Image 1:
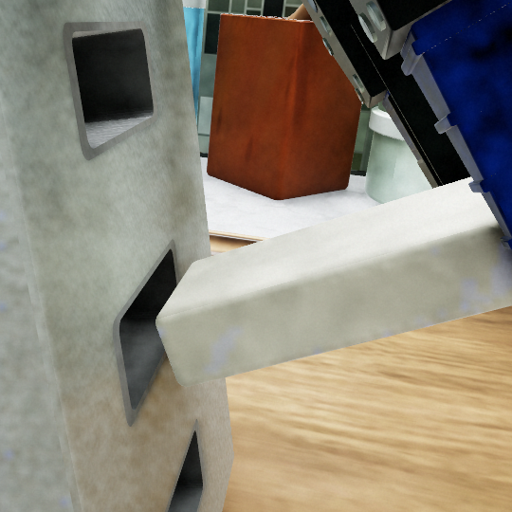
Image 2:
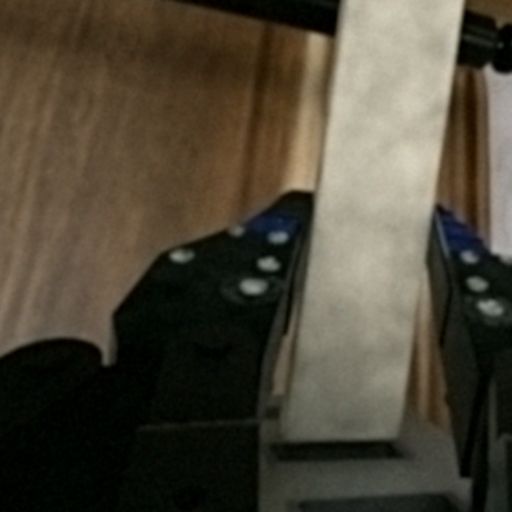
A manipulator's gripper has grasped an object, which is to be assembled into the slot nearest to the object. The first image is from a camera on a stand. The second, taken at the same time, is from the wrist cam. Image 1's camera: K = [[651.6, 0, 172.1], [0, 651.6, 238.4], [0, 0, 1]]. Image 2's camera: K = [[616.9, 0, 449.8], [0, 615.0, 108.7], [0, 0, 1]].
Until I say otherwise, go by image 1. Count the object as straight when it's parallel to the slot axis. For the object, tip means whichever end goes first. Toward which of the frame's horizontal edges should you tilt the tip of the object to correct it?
Toward the top edge
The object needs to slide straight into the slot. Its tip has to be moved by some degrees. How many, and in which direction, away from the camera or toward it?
3 degrees, toward the camera.
